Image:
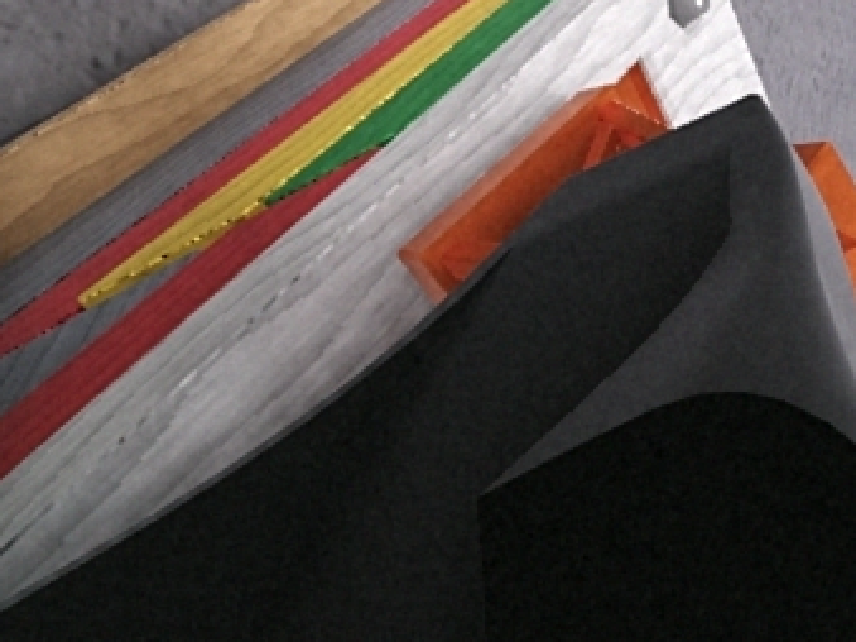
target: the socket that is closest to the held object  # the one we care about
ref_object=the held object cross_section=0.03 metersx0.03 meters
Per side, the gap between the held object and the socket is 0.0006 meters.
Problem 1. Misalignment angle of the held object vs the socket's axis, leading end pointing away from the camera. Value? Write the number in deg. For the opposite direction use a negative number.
16
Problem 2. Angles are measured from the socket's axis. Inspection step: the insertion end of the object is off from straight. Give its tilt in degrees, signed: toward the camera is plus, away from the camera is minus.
-16°
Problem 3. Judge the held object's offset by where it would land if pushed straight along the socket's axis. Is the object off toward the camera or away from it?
toward
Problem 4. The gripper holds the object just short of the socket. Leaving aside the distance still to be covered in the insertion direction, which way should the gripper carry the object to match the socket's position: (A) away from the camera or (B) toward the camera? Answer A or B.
A
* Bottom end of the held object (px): x=564, y=260
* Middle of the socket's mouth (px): x=634, y=198
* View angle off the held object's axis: 31°
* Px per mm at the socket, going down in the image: 6.8
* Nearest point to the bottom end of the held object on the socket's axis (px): x=674, y=200
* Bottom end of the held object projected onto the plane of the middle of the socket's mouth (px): x=522, y=254
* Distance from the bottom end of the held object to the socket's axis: 23.0 mm
